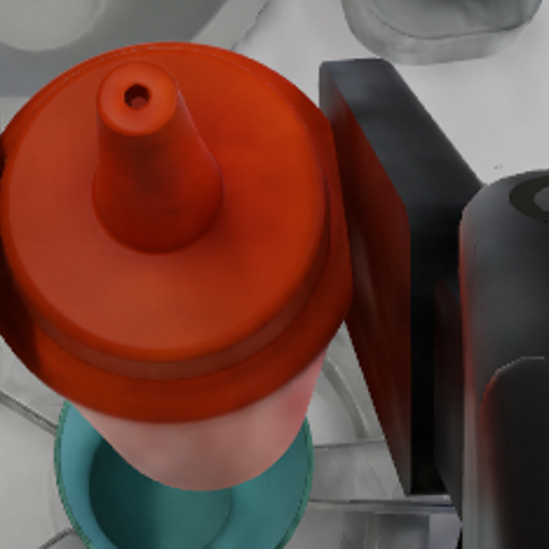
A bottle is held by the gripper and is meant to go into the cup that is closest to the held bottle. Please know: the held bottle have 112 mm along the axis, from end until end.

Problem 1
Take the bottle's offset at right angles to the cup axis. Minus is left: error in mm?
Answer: -1 mm
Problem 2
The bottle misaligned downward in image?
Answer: No
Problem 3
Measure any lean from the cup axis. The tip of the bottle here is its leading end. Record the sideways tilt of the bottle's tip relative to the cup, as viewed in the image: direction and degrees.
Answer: Right, 8°
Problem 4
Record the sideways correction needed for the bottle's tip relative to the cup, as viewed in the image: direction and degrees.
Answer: Left, 8°
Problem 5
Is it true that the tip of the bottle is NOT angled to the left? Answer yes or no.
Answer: yes
